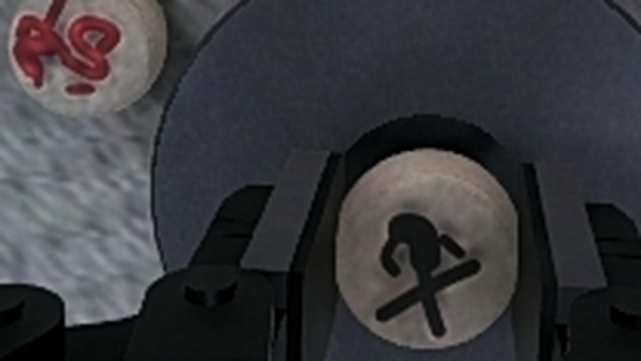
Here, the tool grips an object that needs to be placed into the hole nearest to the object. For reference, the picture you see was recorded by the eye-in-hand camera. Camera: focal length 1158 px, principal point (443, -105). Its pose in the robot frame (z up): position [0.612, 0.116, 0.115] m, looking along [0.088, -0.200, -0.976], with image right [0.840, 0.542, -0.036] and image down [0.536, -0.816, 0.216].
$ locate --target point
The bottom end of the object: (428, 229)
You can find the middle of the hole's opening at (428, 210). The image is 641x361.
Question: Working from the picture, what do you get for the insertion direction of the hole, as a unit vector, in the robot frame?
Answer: [0.00, 0.00, -1.00]

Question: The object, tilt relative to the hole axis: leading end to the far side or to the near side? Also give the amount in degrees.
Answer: 4 degrees to the far side

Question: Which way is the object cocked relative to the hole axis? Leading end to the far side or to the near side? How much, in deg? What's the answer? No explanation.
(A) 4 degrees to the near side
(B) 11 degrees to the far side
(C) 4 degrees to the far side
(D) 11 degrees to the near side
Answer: C

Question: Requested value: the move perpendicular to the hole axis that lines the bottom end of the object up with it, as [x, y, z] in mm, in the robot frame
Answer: [1.2, -3.0, 0.0]

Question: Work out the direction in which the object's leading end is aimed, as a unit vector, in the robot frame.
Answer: [0.02, -0.07, -1.00]

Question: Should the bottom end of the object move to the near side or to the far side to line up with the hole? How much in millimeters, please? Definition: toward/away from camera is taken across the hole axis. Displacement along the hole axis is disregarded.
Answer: 3.2 mm to the far side

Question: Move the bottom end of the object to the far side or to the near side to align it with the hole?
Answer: Far side

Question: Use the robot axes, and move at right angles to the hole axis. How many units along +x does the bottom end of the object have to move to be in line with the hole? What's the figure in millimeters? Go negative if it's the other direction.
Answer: +1.2

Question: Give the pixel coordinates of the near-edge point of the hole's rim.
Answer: (437, 115)

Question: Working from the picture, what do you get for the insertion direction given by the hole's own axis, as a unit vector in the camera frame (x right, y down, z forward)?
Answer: [0.04, -0.22, 0.98]

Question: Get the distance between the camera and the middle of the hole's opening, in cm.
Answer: 17.6 cm

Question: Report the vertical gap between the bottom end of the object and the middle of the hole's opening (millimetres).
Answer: 11.5

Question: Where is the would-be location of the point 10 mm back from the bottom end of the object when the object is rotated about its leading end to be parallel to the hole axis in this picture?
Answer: (425, 268)

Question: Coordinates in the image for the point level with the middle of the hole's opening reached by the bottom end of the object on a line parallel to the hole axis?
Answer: (432, 190)

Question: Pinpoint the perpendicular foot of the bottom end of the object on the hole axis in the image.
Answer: (424, 250)
